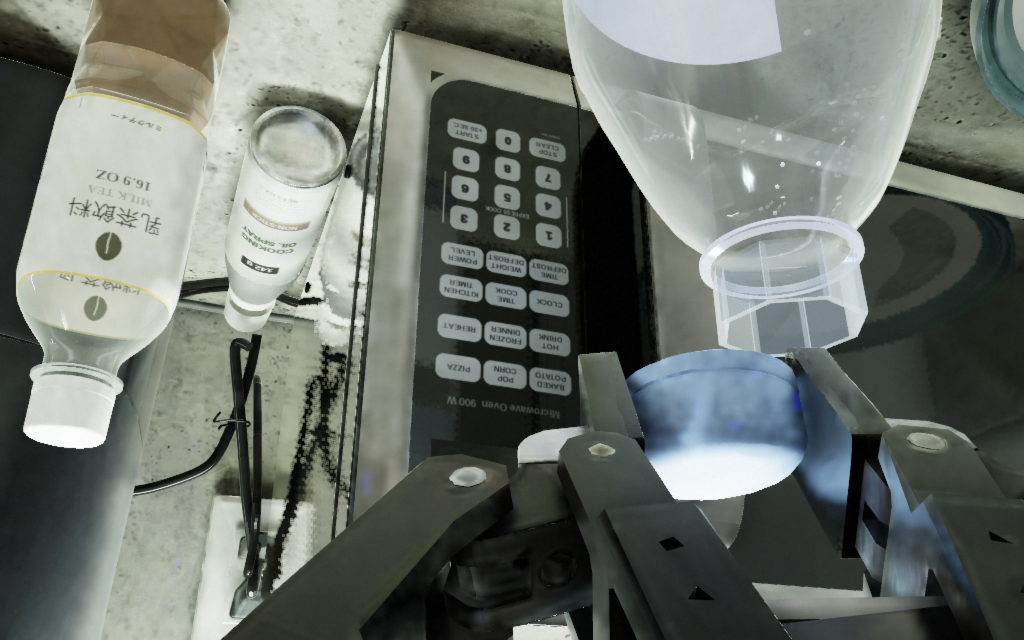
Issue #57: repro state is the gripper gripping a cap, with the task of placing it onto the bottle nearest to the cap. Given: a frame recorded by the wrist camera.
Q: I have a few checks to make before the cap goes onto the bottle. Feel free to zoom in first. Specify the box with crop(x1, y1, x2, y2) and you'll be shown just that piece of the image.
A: crop(410, 110, 940, 640)
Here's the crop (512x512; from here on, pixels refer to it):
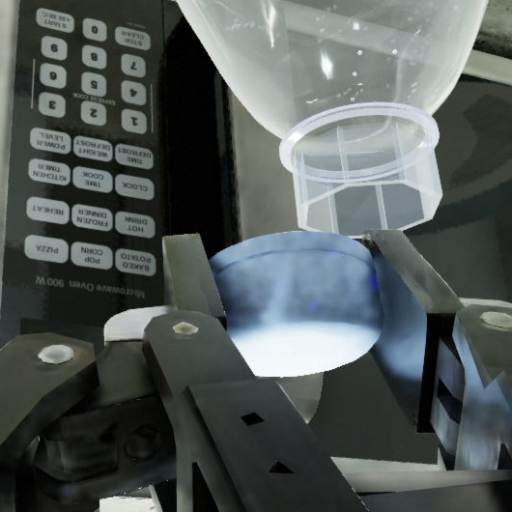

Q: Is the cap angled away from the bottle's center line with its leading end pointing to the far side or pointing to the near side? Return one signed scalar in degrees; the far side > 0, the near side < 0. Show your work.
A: Leading end at (283, 272)
10 mm back along its center line: (290, 320)
If it were straight, that would be at (288, 323)
The difference has a component of 1.7 px to the near side
At about 1.71 px/mm, that's 1.7 / 1.71 = 1.0 mm
Its back end leans asin(1.0 / 10) = 6° that way, so its leading end points to the far side
Final answer: 6

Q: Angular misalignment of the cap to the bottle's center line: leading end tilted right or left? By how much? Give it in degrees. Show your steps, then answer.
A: Leading end at (283, 272)
10 mm back along its center line: (290, 320)
If it were straight, that would be at (288, 323)
The difference has a component of 3.3 px right
At about 5.58 px/mm, that's 3.3 / 5.58 = 0.6 mm
Its back end leans asin(0.6 / 10) = 3° that way, so its leading end points left
Final answer: 3 degrees left
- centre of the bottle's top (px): (368, 212)
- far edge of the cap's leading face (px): (291, 307)
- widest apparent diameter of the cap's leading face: 176 px
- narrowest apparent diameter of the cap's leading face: 77 px
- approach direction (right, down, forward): [0.01, -0.90, 0.43]
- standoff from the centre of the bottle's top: 10.8 mm
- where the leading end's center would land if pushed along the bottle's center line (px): (278, 219)
